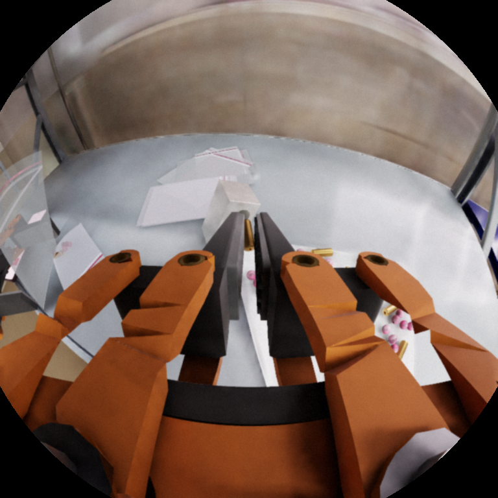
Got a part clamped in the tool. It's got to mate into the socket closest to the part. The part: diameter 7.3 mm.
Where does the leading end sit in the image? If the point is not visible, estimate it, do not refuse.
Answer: (244, 221)
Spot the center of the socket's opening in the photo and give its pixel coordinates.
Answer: (241, 216)
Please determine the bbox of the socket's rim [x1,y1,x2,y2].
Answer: [233, 209, 249, 223]
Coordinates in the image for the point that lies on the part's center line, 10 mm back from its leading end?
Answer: (247, 235)
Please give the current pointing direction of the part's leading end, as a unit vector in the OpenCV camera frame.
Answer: [-0.15, -0.89, 0.43]
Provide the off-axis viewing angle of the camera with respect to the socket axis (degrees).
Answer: 48°
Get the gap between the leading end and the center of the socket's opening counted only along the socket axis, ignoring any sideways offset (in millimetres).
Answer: 17 mm
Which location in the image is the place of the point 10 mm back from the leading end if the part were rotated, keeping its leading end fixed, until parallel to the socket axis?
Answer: (250, 233)
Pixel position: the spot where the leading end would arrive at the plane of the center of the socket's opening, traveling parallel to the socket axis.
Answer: (236, 204)
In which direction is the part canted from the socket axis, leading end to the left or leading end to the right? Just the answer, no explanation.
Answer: Right
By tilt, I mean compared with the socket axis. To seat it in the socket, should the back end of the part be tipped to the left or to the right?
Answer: right
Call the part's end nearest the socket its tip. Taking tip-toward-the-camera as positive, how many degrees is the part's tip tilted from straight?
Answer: 6 degrees
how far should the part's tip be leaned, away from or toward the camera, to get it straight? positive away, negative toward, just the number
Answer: +6°
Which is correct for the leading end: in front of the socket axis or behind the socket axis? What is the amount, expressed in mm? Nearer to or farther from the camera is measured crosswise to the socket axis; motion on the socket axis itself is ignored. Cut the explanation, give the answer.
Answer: In front, 13 mm
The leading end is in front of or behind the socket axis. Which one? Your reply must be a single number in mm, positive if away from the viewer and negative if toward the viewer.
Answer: -13
